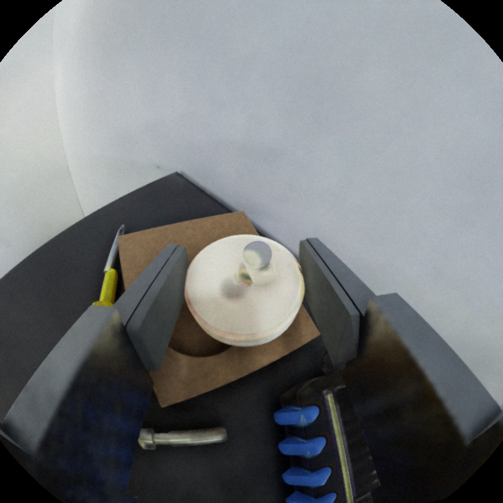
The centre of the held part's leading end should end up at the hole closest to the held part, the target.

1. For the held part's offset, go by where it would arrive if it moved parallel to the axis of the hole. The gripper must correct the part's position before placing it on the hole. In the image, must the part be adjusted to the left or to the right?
To the left
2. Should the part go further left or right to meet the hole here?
left
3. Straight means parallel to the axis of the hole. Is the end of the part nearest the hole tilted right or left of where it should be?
right
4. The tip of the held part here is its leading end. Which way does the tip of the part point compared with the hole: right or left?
Right
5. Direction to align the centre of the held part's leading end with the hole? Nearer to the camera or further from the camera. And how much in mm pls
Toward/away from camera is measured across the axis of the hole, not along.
4.1 mm nearer
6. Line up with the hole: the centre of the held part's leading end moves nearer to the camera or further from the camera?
Nearer
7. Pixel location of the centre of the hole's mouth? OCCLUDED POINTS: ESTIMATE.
(198, 308)
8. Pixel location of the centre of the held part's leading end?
(244, 294)
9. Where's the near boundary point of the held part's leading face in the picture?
(233, 346)
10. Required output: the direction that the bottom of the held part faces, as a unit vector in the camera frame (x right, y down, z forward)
[0.00, 0.62, 0.78]
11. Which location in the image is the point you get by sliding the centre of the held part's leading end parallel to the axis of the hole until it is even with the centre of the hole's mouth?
(236, 310)
